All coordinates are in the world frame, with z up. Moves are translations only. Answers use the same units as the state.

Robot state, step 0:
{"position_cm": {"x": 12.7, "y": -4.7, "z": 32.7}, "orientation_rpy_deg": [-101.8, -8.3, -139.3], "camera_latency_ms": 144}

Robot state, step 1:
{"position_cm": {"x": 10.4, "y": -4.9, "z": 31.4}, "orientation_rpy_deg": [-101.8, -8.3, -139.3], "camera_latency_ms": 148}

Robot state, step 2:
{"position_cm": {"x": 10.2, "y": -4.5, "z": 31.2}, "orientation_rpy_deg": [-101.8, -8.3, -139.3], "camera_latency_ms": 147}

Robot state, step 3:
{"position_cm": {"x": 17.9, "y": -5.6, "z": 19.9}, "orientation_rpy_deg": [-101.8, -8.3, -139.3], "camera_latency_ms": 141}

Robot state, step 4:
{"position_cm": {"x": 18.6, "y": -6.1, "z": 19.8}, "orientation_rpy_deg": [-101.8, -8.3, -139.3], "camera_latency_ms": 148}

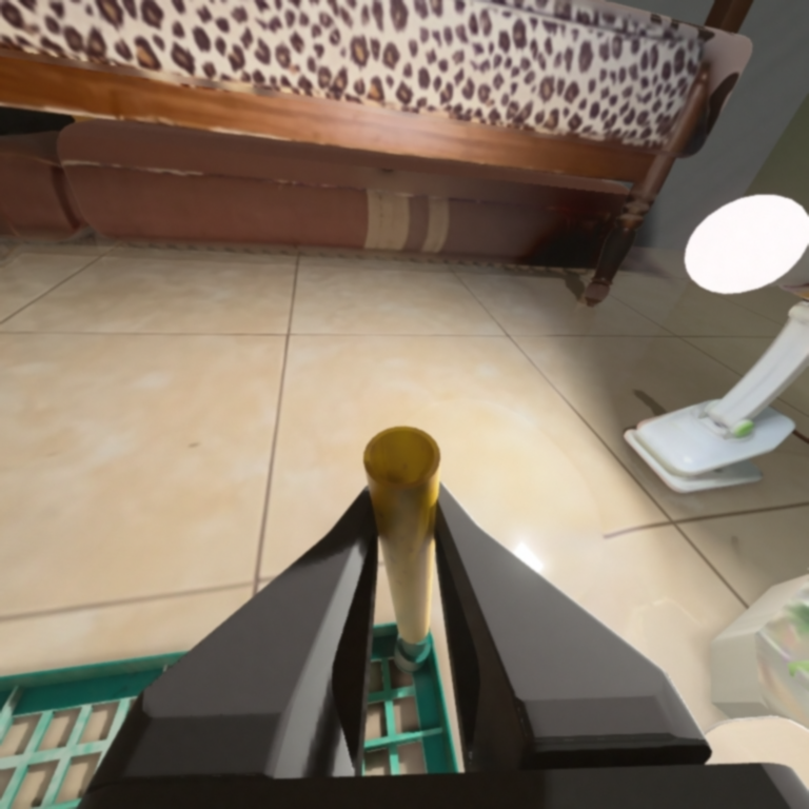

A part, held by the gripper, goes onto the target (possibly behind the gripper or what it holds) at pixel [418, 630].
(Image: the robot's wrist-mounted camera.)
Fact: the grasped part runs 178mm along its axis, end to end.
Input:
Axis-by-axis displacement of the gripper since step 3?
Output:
{"x": 0.7, "y": -0.5, "z": -0.1}
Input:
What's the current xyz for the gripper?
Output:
{"x": 18.6, "y": -6.1, "z": 19.8}
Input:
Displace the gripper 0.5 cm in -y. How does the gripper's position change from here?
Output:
{"x": 0.0, "y": -0.5, "z": 0.0}
